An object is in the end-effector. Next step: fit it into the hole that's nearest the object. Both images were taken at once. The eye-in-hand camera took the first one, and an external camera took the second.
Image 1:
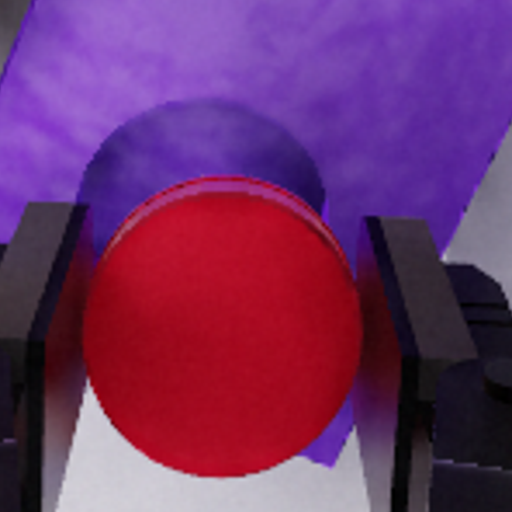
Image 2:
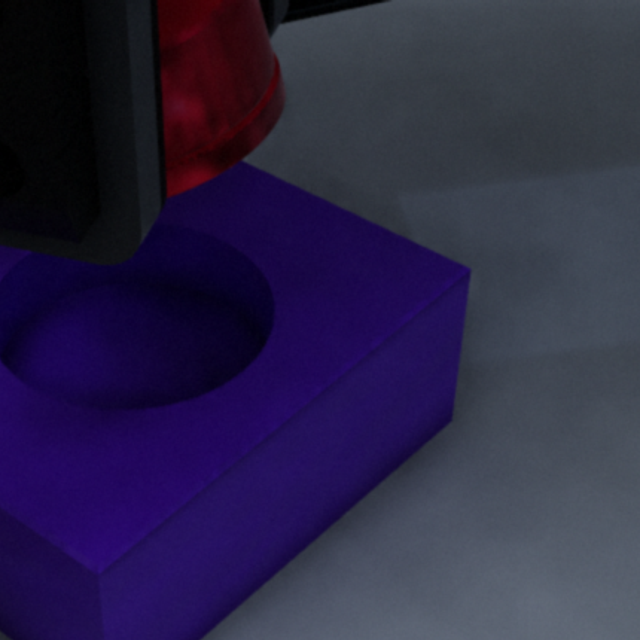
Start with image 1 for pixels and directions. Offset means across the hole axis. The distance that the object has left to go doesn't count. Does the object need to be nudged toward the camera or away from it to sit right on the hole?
Toward it
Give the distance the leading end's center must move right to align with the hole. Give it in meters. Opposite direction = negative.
-0.0032
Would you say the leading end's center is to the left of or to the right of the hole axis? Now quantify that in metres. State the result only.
0.0032 m right
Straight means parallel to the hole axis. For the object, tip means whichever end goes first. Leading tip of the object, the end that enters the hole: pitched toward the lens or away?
Away
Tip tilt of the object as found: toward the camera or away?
As found, the tip is tilted 14° away from the camera.
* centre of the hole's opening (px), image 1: (200, 223)
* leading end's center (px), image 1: (222, 311)
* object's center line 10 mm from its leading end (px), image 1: (221, 328)
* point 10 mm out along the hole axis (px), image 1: (197, 253)
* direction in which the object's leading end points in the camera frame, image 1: [0.02, -0.01, 1.00]
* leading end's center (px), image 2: (143, 129)
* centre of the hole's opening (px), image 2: (129, 310)
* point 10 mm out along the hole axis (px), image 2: (124, 240)
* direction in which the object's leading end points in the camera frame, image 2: [0.33, 0.69, 0.64]
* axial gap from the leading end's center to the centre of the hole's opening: 0.0224 m
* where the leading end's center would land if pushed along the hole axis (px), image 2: (152, 296)
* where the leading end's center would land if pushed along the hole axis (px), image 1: (225, 236)
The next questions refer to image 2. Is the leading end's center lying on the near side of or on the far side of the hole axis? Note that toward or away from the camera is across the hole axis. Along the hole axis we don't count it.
far side
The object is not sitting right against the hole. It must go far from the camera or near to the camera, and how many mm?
Near to the camera, by 2.3 mm.
